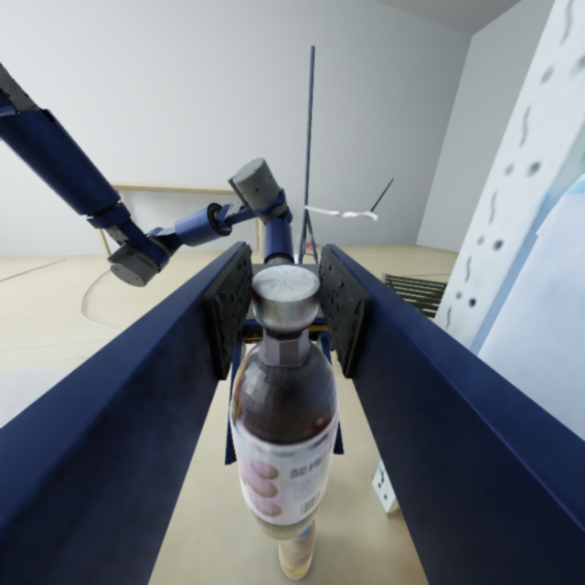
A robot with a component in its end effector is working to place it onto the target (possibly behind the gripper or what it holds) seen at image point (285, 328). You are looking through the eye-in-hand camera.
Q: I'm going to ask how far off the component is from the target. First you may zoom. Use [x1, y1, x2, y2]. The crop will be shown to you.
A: [230, 230, 390, 390]
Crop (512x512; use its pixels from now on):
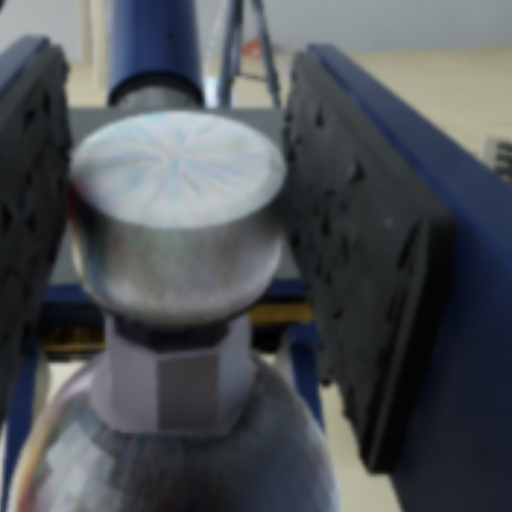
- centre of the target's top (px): x=175, y=312
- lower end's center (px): x=177, y=255
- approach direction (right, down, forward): [-0.02, 0.92, 0.39]
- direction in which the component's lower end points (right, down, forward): [-0.02, 0.81, 0.58]
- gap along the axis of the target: 15 mm
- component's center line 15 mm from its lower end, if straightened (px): x=177, y=167
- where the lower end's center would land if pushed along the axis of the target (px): x=176, y=332
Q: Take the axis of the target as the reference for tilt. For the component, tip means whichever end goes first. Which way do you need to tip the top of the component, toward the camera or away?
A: away
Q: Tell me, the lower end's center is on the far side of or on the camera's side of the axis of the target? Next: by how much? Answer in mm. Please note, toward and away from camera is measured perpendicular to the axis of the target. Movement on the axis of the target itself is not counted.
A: camera's side, 6 mm
